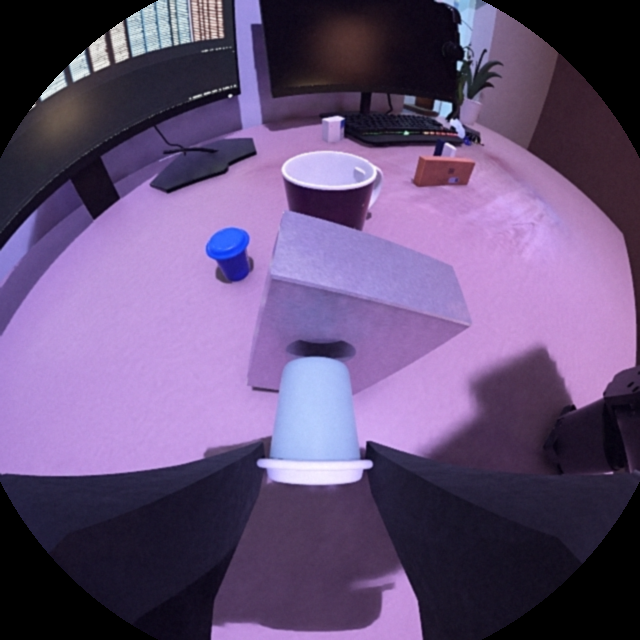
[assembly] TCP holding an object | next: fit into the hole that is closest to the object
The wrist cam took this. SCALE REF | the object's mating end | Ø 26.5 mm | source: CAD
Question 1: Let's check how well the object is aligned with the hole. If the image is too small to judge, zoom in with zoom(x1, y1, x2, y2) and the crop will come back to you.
zoom(140, 290, 390, 540)
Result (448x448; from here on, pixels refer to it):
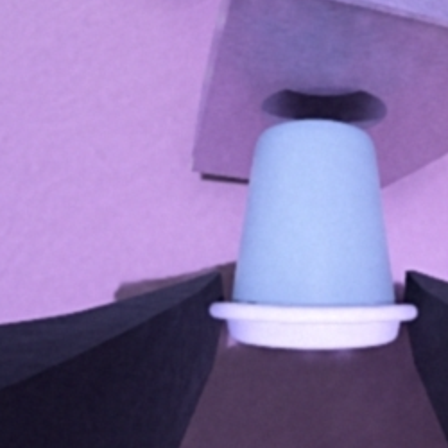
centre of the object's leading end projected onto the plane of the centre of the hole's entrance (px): (315, 113)
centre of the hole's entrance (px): (323, 113)
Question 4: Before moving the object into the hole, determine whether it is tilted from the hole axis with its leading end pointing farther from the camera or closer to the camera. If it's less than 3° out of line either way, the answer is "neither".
neither
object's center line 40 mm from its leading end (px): (313, 334)
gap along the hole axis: 6 mm
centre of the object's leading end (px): (315, 140)
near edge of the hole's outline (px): (325, 84)
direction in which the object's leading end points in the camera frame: [0.00, -0.84, 0.55]
